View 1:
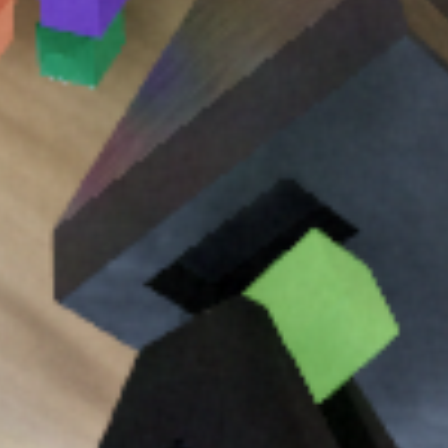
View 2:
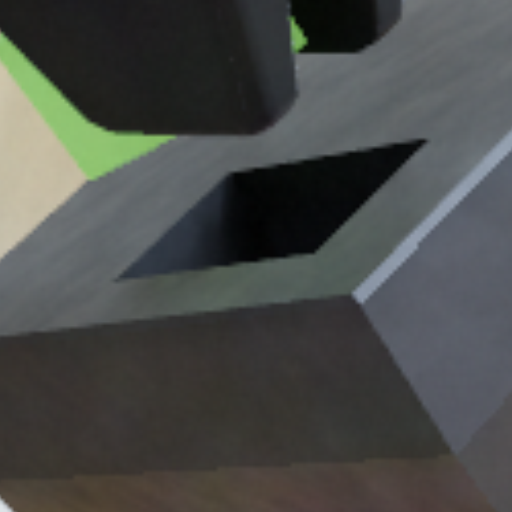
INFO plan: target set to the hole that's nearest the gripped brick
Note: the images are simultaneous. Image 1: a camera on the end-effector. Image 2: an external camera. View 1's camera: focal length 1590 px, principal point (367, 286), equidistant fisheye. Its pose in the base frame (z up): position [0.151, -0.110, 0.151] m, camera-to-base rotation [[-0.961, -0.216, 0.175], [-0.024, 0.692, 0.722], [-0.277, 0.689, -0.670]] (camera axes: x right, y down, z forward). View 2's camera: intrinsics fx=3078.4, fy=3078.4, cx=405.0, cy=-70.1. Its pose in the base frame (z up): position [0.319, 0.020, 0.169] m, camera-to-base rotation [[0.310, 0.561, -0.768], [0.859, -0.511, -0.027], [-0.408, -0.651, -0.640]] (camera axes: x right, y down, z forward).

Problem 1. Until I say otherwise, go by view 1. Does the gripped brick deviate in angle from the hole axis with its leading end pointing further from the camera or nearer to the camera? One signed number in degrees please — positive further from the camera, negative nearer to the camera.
4.2
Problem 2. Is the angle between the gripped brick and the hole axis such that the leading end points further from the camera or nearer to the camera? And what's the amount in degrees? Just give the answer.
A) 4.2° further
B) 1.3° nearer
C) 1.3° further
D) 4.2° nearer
A
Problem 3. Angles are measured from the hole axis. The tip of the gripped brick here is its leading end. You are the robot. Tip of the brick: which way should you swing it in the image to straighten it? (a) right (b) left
a
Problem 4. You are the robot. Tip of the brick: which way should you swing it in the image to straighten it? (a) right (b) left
a
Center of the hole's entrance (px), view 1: (251, 257)
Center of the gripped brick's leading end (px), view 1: (280, 302)
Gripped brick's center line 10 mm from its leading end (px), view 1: (310, 373)
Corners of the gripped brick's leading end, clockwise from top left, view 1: (192, 339), (313, 228), (367, 266), (248, 373)
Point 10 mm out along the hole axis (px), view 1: (263, 332)
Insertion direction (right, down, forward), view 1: [-0.16, -0.71, 0.68]
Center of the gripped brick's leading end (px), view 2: (200, 108)
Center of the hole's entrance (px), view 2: (268, 211)
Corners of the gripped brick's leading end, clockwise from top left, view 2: (89, 181), (176, 107), (317, 33), (227, 110)
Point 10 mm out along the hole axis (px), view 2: (178, 68)
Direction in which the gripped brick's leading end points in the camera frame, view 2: [0.58, 0.81, 0.10]
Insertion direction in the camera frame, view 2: [0.50, 0.83, 0.25]
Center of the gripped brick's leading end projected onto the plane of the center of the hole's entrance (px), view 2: (261, 203)
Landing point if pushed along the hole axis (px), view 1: (271, 252)
